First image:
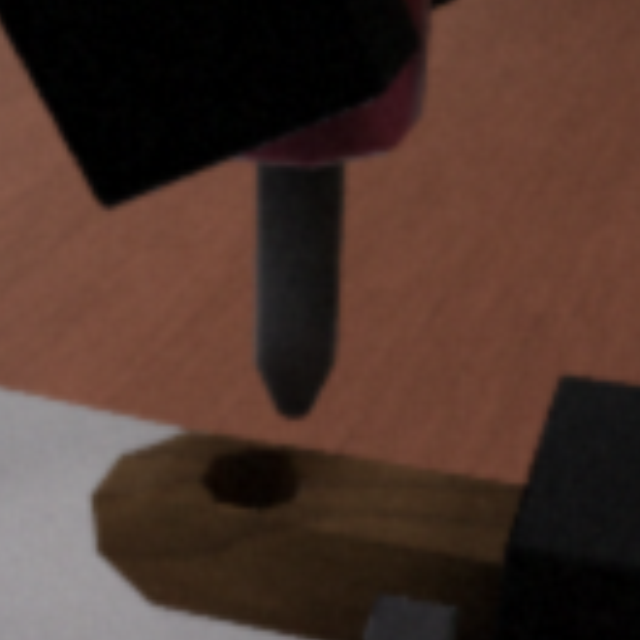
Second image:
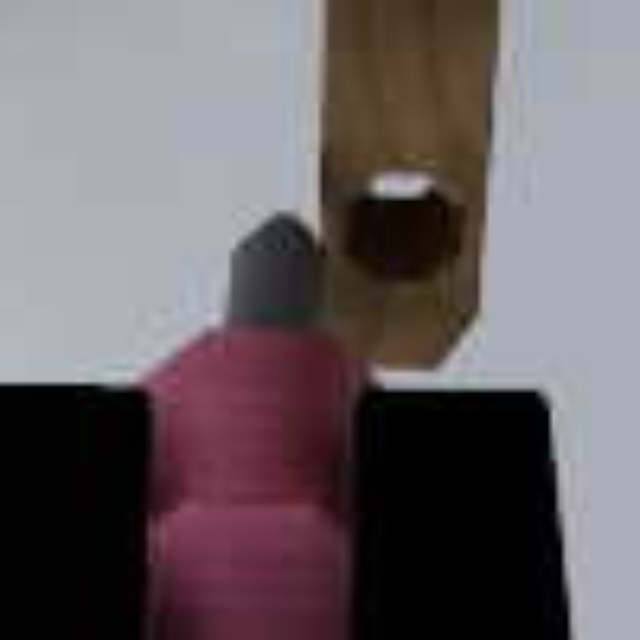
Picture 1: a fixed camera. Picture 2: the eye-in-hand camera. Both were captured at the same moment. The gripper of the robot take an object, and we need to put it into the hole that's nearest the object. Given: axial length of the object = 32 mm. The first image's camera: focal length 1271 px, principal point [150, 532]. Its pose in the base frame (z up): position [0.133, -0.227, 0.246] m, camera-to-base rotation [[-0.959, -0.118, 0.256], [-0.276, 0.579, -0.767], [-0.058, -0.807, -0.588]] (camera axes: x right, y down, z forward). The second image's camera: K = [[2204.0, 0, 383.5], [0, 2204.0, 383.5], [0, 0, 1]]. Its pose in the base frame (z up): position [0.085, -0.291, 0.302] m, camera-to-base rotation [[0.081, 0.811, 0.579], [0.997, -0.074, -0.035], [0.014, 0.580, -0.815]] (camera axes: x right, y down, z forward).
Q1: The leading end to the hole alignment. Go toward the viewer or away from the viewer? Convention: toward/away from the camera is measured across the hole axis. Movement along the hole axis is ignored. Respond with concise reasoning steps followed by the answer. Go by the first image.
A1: The first image: leading end at [293, 414], hole at [255, 477]
The second image: leading end at [284, 227], hole at [403, 227]
Let g be the gap along the axis, d the offset away from the first image's camera, and s the offset to the right in the first image
s ≈ 2.5 mm
In the first image it looks 4.2 mm out along the axis: 0.83 g + 0.56 d - 0.01 s = 4.2
In the second image it looks -6.4 mm across the axis (right is positive): -0.97 d - 0.24 s = -6.4
Solving: g = 1.1 mm, d = 6.0 mm
Answer: Toward
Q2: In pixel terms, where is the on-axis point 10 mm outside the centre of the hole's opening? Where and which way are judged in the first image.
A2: [254, 338]
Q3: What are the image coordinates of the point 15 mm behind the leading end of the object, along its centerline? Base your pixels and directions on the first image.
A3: [300, 198]
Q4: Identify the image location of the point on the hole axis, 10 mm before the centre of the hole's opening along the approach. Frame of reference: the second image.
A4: [407, 331]
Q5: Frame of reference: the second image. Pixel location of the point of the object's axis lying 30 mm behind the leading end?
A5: [251, 590]
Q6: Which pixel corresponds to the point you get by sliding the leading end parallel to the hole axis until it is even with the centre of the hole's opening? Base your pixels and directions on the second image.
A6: [284, 216]
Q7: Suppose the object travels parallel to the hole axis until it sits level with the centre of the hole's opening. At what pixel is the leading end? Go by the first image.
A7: [293, 429]
